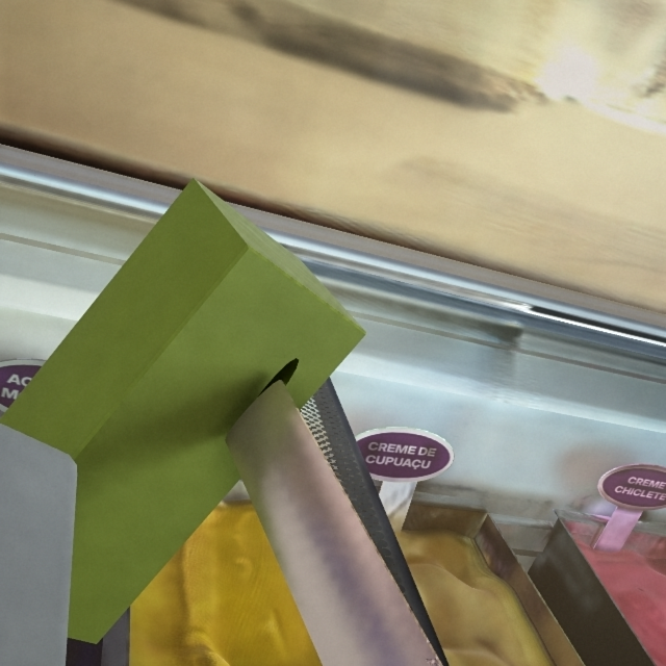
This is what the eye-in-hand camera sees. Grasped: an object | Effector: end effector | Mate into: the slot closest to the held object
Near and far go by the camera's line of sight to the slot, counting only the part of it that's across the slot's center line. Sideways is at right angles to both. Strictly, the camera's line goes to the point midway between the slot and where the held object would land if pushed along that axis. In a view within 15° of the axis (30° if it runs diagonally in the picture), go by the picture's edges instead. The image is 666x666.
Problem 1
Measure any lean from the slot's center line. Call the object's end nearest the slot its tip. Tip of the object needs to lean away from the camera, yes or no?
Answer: Yes
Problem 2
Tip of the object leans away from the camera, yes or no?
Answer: No
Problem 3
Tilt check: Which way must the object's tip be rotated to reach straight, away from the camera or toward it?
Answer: The tip must be rotated 7° away from the camera.
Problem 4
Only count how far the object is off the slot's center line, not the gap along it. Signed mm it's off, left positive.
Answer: 4.5 mm
